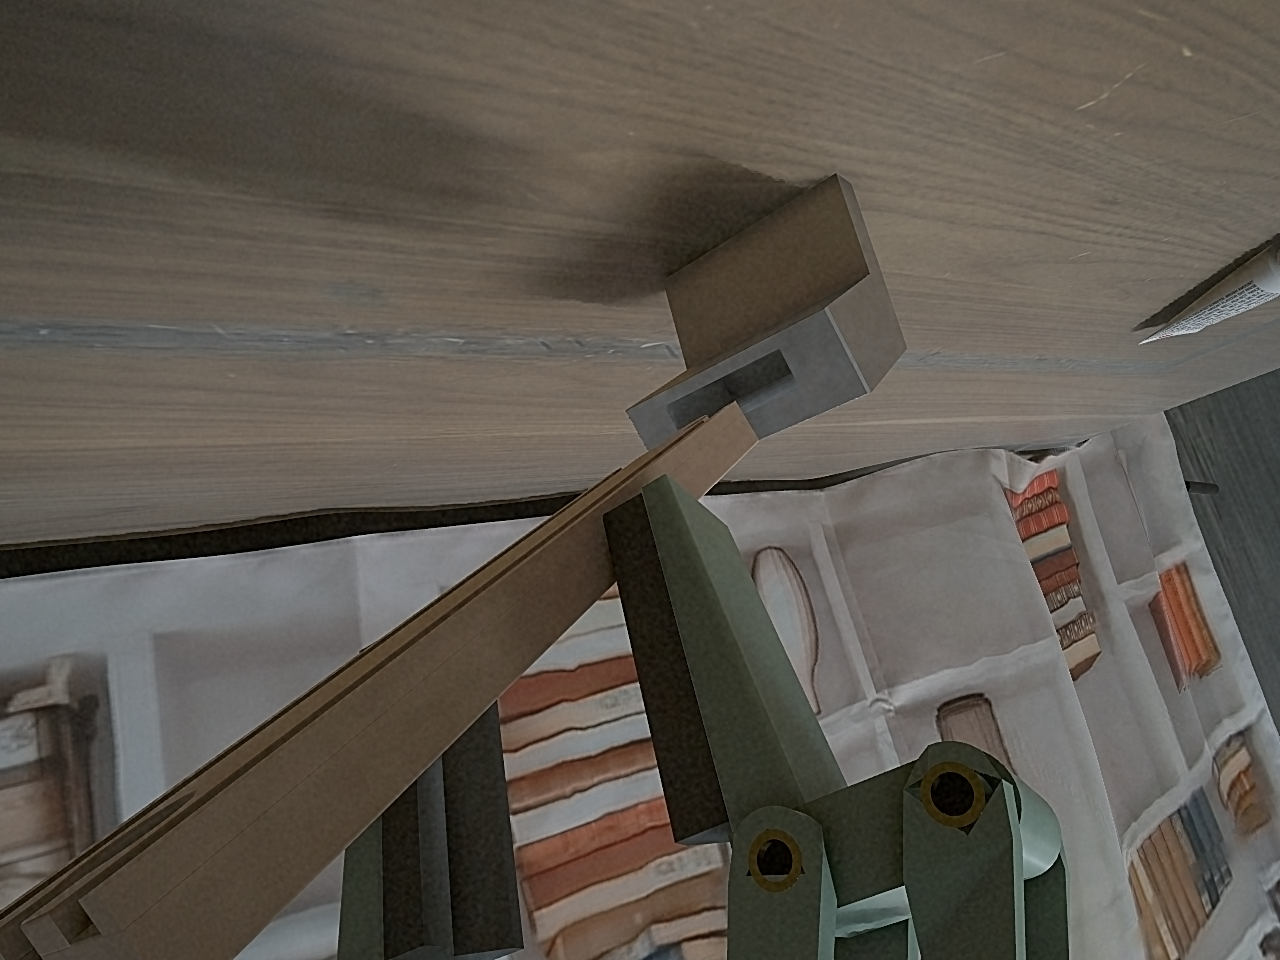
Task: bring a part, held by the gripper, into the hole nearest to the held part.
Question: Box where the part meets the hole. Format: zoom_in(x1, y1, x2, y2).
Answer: zoom_in(390, 180, 1000, 790)
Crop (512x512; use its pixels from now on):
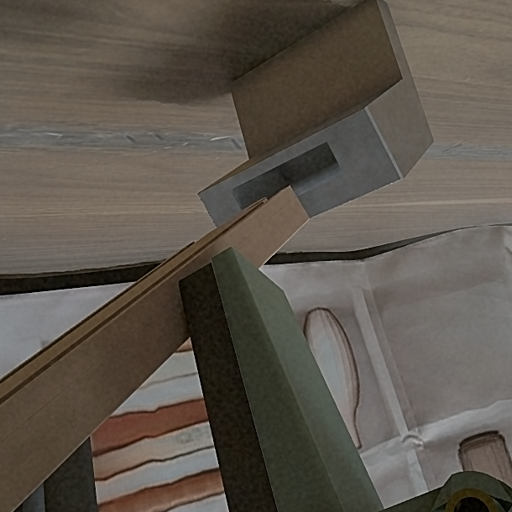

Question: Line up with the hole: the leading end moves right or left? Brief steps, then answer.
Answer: Leading end at (265, 216), hole at (284, 182)
Gap along the axis ≈ 20.0 mm
Pushed straight in, it lands at (289, 195)
Its miss has a component of 5.9 px right
Scale that way ≈ 2.87 px/mm
Offset = 5.9 / 2.87 = 2.1 mm
Answer: Left

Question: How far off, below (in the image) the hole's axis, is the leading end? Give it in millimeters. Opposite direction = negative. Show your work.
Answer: Leading end at (265, 216), hole at (284, 182)
Gap along the axis ≈ 20.0 mm
Pushed straight in, it lands at (289, 195)
Its miss has a component of 12.2 px down in the image
Scale that way ≈ 2.86 px/mm
Offset = 12.2 / 2.86 = 4.3 mm
Answer: 4.3

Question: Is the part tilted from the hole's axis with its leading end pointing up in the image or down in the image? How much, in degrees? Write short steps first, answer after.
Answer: Leading end at (265, 216)
50 mm back along its center line: (195, 273)
If it were straight, that would be at (184, 285)
The difference has a component of 15.0 px up in the image
At about 3.57 px/mm, that's 15.0 / 3.57 = 4.2 mm
Its rear end leans asin(4.2 / 50) = 5° that way, so its leading end points down in the image
Answer: Down, 5 deg

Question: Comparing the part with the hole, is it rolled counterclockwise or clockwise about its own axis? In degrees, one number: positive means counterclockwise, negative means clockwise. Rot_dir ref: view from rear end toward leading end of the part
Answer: 4

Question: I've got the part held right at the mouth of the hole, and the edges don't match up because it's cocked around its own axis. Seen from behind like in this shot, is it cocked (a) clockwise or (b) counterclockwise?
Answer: b

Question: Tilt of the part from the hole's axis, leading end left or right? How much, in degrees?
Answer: Left, 4 deg

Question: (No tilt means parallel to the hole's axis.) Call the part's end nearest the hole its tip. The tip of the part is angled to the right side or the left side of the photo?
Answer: It is angled to the left side.

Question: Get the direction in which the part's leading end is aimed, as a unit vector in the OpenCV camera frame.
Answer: [0.41, -0.32, 0.86]

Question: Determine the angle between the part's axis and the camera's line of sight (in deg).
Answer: 26 deg

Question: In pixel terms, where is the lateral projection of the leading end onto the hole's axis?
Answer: (259, 202)
